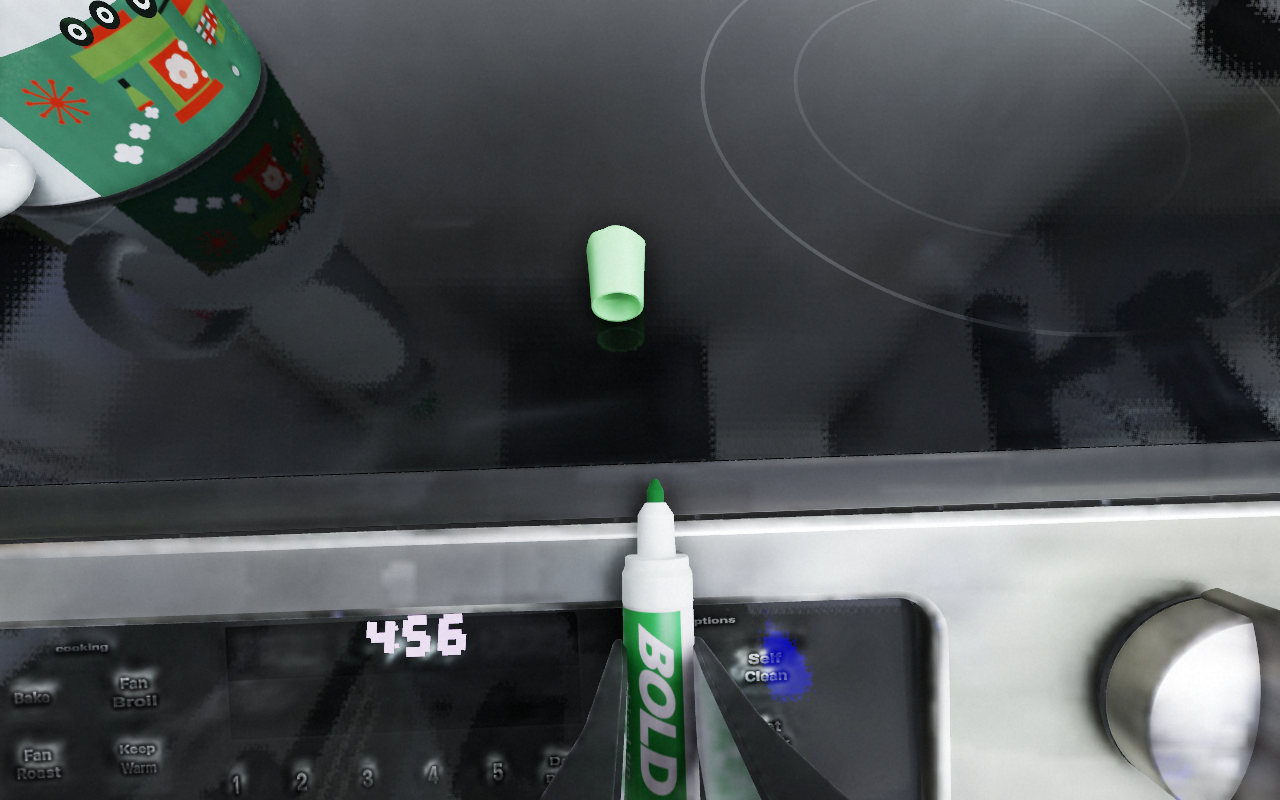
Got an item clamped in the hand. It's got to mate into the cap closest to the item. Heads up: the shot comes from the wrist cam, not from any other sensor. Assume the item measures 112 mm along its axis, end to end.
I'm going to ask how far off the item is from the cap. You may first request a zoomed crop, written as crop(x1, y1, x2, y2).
crop(360, 230, 780, 650)
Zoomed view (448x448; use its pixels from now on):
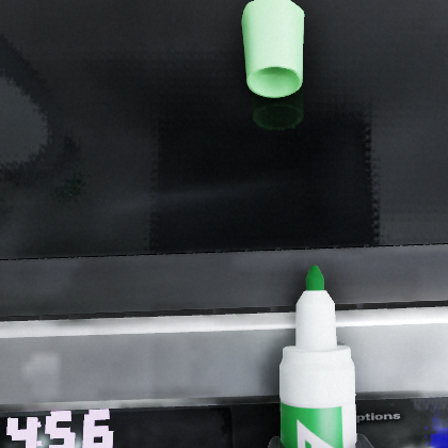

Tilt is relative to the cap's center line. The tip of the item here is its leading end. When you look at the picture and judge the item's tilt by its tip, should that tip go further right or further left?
The tip should go further left.

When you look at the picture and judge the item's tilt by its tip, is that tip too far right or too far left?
The tip is too far right.

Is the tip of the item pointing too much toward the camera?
Yes

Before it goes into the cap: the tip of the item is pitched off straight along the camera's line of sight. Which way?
Toward the lens

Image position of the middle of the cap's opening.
(274, 82)

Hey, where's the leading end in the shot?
(314, 265)

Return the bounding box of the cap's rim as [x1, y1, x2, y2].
[249, 67, 299, 96]

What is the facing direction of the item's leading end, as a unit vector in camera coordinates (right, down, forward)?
[-0.02, -0.98, 0.20]

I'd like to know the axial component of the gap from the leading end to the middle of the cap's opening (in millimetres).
52.7

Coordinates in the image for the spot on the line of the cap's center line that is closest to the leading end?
(280, 265)

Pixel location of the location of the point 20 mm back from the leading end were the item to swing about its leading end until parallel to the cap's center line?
(319, 352)

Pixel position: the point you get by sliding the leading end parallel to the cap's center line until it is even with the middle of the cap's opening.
(303, 84)
